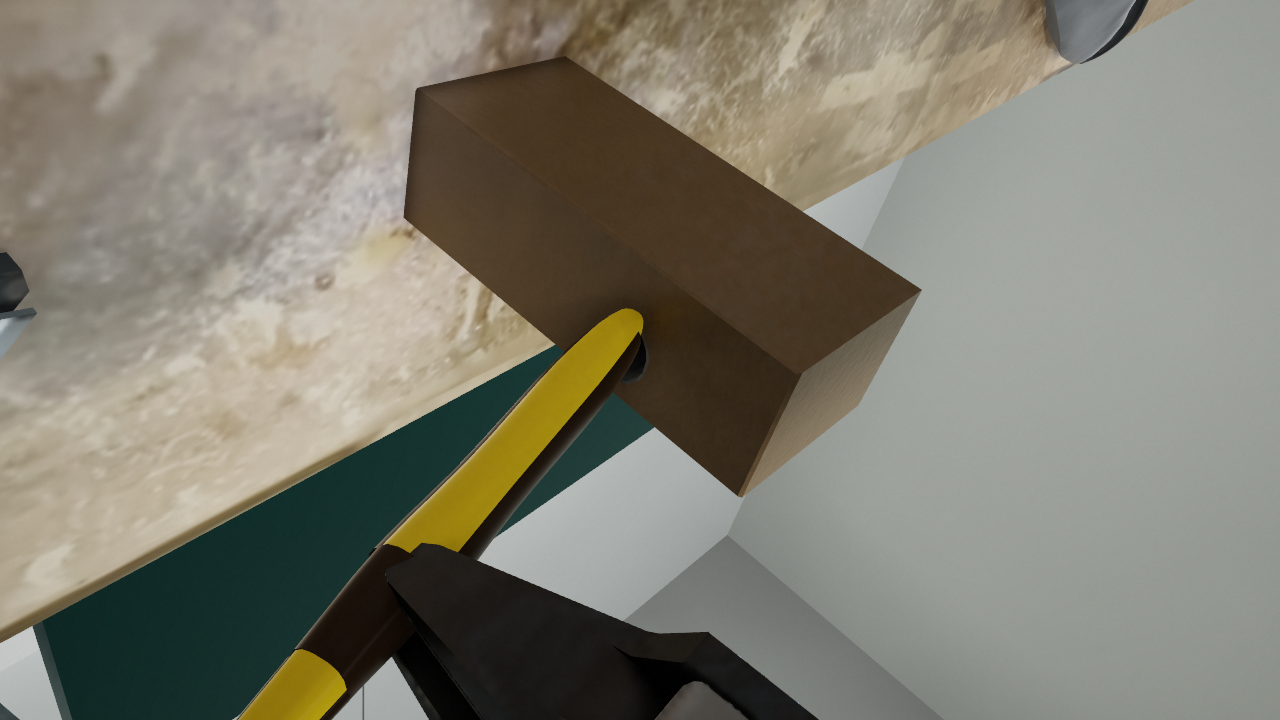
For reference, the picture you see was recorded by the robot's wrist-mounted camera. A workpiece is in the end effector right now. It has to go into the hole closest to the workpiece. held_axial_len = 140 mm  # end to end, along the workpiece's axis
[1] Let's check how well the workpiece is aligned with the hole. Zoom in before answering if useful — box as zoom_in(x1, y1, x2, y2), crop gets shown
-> zoom_in(440, 120, 810, 490)
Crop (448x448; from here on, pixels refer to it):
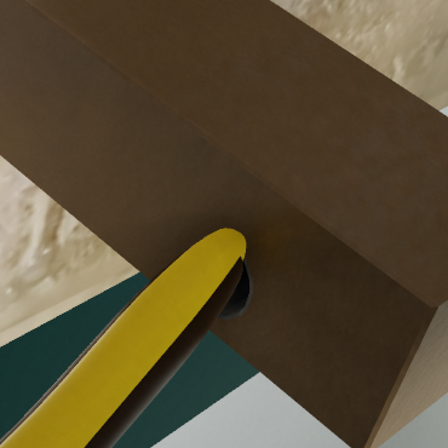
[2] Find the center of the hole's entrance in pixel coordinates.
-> (219, 277)
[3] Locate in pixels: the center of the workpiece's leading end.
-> (235, 242)
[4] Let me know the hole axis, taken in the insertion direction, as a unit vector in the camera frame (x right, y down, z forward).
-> [0.65, -0.37, 0.66]
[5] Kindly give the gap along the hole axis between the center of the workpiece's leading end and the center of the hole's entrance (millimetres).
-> 2.1
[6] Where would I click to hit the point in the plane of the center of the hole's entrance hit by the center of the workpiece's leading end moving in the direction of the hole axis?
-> (245, 237)
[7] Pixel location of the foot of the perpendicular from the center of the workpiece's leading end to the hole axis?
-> (210, 282)
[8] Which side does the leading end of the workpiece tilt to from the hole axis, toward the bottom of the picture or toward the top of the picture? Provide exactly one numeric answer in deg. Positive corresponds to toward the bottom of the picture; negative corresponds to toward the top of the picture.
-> -13.6
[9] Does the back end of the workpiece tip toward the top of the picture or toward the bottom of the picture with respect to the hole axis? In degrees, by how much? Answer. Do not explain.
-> 13.6° down
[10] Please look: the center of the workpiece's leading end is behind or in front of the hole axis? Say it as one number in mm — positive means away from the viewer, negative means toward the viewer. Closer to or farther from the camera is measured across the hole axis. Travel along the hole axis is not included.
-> -8.8
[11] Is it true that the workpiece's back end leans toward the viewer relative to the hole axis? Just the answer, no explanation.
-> yes
